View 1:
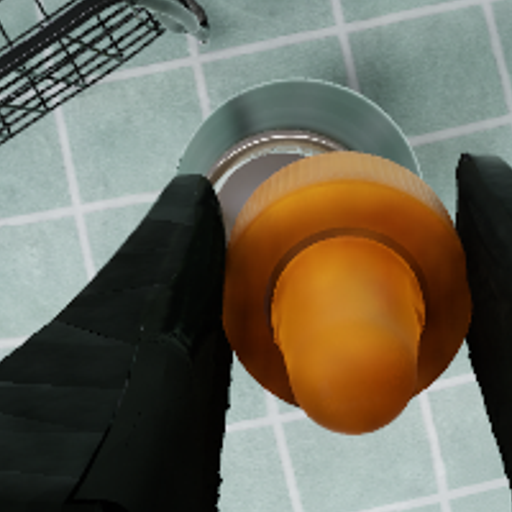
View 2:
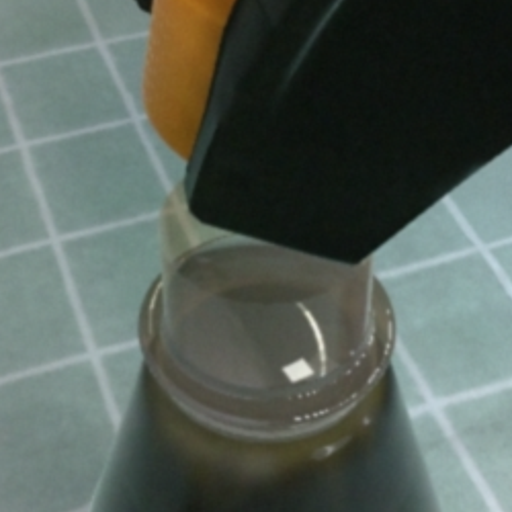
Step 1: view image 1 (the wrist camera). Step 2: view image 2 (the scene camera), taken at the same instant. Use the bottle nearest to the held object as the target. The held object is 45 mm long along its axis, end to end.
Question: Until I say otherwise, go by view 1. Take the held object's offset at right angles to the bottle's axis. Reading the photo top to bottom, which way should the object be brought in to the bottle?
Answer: Toward the top

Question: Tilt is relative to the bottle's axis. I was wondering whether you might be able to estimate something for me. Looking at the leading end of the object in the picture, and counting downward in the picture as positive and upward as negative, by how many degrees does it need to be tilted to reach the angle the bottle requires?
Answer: +8°

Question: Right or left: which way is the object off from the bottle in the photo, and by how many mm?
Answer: Right, 9 mm

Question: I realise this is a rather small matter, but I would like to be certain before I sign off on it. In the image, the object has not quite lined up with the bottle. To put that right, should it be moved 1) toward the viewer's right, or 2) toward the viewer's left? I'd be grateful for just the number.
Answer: 2

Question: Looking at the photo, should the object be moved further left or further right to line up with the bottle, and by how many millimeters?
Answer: Further left, 9 mm
